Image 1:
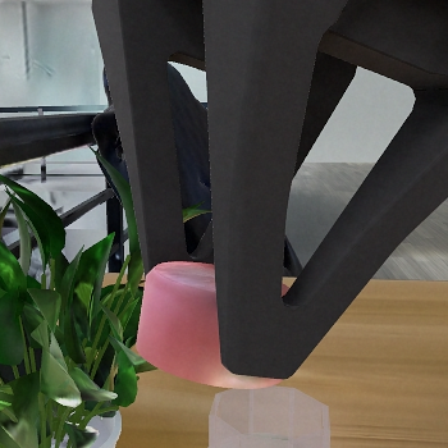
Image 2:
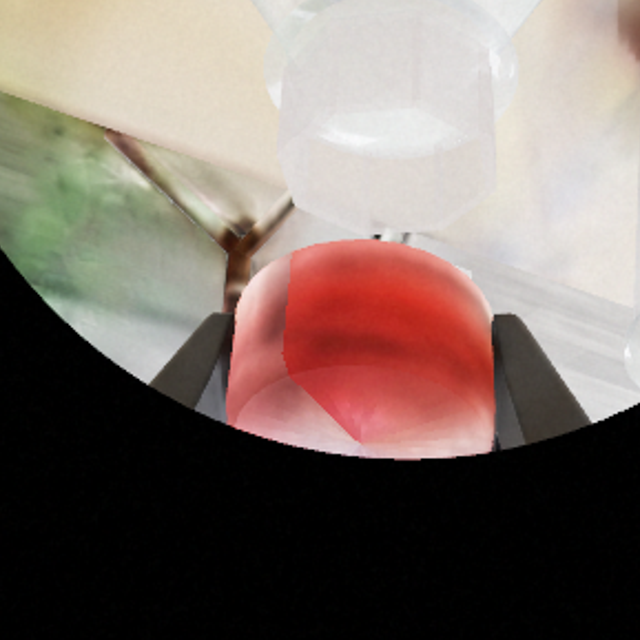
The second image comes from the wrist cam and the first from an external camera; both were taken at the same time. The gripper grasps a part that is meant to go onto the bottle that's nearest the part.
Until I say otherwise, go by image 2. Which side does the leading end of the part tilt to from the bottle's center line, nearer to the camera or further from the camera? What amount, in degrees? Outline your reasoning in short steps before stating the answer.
If it were straight, the part would be seen about 60° from end-on
It's seen about 50° from end-on
Its back end leans 60 - 50 = 10° nearer to the camera, so its leading end points further from the camera
=> 10° further
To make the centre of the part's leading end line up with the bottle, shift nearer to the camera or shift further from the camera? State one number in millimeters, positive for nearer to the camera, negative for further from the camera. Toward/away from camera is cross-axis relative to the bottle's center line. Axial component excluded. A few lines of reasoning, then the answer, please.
Image 2: leading end at (364, 330), bottle at (387, 173)
Image 1: leading end at (210, 356), bottle at (268, 410)
Let g be the gap along the axis, d the offset away from image 2's camera, and s the offset to the right in image 2
s ≈ -2.3 mm
In image 2 it looks 19.4 mm out along the axis: 0.79 g + 0.61 d + 0.01 s = 19.4
In image 1 it looks 9.9 mm out along the axis: 0.88 g - 0.26 d - 0.39 s = 9.9
Solving: g = 14.2 mm, d = 13.4 mm
=> +13.4
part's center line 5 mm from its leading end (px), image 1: (213, 333)
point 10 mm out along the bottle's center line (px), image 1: (269, 368)
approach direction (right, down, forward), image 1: [0.02, 0.98, 0.18]
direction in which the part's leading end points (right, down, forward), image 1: [-0.15, 0.98, 0.13]
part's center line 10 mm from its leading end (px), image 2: (362, 395)
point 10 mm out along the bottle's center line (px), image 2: (385, 242)
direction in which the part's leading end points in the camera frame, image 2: [0.03, -0.79, 0.61]
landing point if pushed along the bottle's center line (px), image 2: (367, 236)
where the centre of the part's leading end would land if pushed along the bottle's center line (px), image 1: (209, 417)
